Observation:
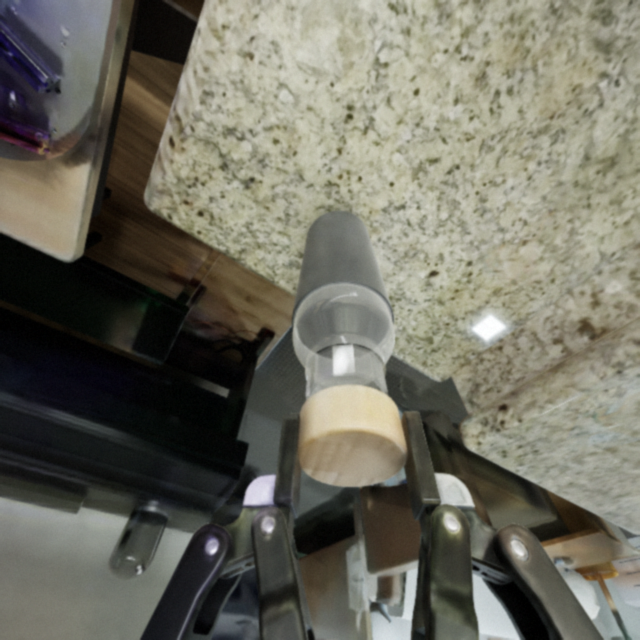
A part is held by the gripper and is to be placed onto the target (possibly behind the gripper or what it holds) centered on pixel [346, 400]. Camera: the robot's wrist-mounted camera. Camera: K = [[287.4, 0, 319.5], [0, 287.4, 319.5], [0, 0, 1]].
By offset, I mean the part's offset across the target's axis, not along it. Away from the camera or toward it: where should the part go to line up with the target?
Toward it

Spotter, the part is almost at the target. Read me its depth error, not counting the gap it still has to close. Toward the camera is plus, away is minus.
-3 mm

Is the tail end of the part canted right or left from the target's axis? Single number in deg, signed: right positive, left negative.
0
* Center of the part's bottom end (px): (348, 417)
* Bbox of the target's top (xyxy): [306, 372, 387, 425]
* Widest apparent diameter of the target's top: 82 px
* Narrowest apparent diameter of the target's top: 52 px
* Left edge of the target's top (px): (305, 402)
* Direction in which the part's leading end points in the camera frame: [0.02, -0.58, 0.81]
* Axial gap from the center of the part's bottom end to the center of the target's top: 8 mm
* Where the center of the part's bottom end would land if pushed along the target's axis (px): (347, 403)
